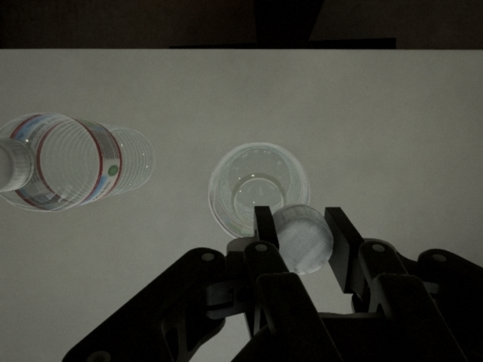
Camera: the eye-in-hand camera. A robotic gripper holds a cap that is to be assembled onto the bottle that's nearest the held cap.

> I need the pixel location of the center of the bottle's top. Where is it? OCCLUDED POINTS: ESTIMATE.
[258, 200]

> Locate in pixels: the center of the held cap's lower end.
[296, 231]

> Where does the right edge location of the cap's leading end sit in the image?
[327, 231]

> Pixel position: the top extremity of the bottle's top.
[258, 172]

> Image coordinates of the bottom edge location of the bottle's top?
[258, 228]

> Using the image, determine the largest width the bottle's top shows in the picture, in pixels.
56 px

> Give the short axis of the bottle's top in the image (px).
55 px

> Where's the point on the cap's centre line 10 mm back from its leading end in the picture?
[300, 242]

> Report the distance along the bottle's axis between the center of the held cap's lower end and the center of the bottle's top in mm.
Hard to tell when looking along the axis: probably 12 to 33 mm. A side view would settle it.

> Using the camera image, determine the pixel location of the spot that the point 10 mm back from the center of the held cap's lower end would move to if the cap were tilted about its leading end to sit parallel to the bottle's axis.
[298, 236]

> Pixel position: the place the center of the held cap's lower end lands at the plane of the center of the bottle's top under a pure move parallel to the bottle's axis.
[291, 221]

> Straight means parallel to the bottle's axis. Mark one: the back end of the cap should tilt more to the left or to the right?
left

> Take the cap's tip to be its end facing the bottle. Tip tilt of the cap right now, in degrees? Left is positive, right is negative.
+4°

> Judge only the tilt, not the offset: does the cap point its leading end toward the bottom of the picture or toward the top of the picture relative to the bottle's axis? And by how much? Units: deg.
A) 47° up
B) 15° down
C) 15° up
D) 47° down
C

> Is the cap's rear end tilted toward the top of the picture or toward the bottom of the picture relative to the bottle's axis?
Down

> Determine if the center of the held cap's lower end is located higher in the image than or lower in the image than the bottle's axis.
Lower

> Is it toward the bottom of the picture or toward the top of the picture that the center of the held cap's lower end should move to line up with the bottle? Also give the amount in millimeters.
Up, 11.0 mm

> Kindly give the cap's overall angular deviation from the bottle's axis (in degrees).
16°
